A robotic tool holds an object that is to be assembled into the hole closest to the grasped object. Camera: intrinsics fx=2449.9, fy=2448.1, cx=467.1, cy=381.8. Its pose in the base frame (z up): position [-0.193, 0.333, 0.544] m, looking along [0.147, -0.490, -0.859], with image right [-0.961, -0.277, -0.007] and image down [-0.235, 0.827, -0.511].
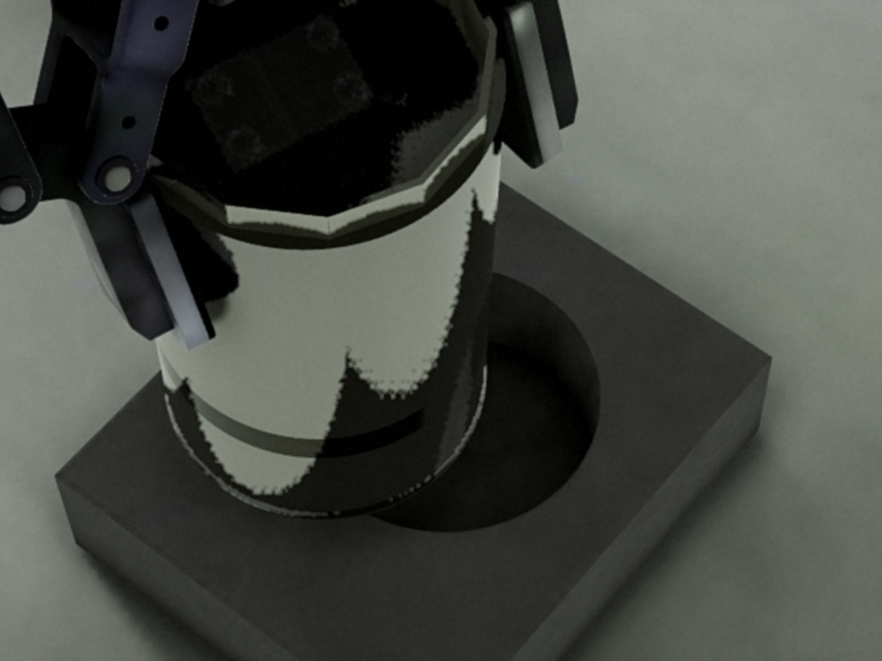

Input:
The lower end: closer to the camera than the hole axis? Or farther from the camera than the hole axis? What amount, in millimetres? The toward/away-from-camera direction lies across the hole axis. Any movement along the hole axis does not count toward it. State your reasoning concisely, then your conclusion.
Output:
Lower end at [325, 371], hole at [446, 394]
Gap along the axis ≈ 28.9 mm
Pushed straight in, it lands at [332, 433]
Its miss has a component of 31.2 px closer to the camera
Scale that way ≈ 3.61 px/mm
Offset = 31.2 / 3.61 = 8.6 mm
Final answer: closer, 8.6 mm
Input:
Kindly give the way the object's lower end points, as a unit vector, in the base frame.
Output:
[0.05, -0.07, -1.00]
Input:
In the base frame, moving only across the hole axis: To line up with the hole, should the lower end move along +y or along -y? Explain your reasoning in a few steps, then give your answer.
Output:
Move right ≈ 27.9 mm, along [-0.94, -0.35, 0.00]
Move farther from the camera ≈ 8.6 mm, along [0.35, -0.94, 0.00]
y: 27.9 × -0.35 + 8.6 × -0.94 = -17.8 mm
Final answer: -y
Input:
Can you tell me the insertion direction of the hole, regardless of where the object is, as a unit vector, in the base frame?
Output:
[0.00, 0.00, -1.00]
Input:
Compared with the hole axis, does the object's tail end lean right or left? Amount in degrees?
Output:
right, 1°
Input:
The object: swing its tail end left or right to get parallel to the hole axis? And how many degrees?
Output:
left, 1°
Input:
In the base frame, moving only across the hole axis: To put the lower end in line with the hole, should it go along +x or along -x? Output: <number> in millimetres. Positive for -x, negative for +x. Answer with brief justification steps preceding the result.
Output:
Move right ≈ 27.9 mm, along [-0.94, -0.35, 0.00]
Move farther from the camera ≈ 8.6 mm, along [0.35, -0.94, 0.00]
x: 27.9 × -0.94 + 8.6 × 0.35 = -23.2 mm
Final answer: 23.2
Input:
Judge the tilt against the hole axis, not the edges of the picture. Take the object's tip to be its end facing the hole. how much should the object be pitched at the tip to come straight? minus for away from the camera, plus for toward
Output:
+5°
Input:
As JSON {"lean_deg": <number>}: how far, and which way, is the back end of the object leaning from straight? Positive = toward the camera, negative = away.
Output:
{"lean_deg": 5}
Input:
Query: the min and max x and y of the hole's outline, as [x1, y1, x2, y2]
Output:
[292, 266, 600, 531]
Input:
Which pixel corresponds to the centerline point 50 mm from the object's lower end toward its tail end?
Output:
[319, 266]
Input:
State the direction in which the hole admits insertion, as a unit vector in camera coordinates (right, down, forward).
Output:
[0.01, 0.51, 0.86]
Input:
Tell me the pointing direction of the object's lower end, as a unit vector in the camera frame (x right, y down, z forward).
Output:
[-0.03, 0.44, 0.90]
